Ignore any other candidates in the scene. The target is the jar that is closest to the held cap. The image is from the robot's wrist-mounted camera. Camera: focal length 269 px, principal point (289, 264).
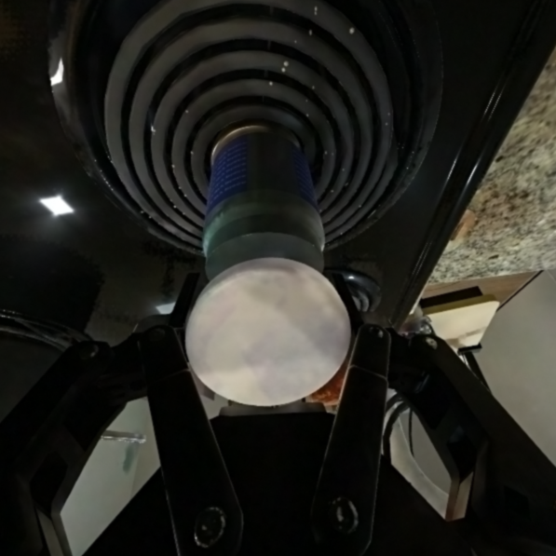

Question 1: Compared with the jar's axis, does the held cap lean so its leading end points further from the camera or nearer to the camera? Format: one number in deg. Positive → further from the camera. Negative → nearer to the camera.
33
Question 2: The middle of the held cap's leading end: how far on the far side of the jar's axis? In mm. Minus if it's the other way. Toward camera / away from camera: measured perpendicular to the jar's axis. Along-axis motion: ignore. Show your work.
Leading end at (269, 328), jar at (265, 272)
Gap along the axis ≈ 29.8 mm
Pushed straight on, it lands at (266, 272)
Its miss has a component of 0.2 px nearer to the camera
Scale that way ≈ 1.14 px/mm
Offset = 0.2 / 1.14 = 0.2 mm
Final answer: -0.2
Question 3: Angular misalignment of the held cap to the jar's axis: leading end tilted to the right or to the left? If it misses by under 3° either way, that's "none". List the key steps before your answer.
Leading end at (269, 328)
10 mm back along its center line: (269, 343)
If it were straight, that would be at (270, 351)
The difference has a component of 0.3 px to the left
At about 2.47 px/mm, that's 0.3 / 2.47 = 0.1 mm
Its back end leans asin(0.1 / 10) = 1° that way, so its leading end points to the right
Final answer: none
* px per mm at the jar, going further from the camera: 1.1
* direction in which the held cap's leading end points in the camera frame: [-0.08, -0.35, 0.93]
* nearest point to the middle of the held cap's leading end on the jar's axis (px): (268, 329)
